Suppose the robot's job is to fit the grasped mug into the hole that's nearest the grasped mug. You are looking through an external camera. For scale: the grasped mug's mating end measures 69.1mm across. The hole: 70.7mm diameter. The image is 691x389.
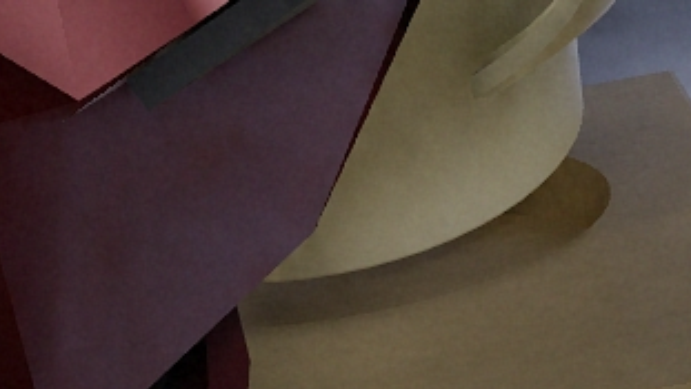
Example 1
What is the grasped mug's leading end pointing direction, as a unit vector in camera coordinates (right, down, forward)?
[0.18, 0.83, 0.52]
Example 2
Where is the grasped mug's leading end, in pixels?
(331, 146)
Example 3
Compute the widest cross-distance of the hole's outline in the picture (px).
535
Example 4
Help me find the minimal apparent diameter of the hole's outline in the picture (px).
156
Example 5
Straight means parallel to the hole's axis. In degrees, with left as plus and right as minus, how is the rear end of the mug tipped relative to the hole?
+2°
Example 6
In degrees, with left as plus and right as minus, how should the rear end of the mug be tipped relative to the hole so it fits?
-2°
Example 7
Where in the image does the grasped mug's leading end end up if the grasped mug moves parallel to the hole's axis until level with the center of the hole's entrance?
(344, 216)
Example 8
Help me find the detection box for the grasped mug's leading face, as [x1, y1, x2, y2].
[81, 25, 583, 285]
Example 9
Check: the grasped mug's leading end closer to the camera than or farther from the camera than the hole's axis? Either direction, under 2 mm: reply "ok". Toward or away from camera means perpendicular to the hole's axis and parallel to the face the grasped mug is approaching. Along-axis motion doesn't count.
Farther
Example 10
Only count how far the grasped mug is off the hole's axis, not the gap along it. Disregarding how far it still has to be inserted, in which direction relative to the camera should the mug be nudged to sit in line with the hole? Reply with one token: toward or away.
toward
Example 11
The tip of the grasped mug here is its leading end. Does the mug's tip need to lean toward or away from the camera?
It needs to lean toward the camera.
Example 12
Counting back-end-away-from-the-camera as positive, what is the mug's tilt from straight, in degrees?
-13 degrees
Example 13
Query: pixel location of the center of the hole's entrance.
(345, 230)
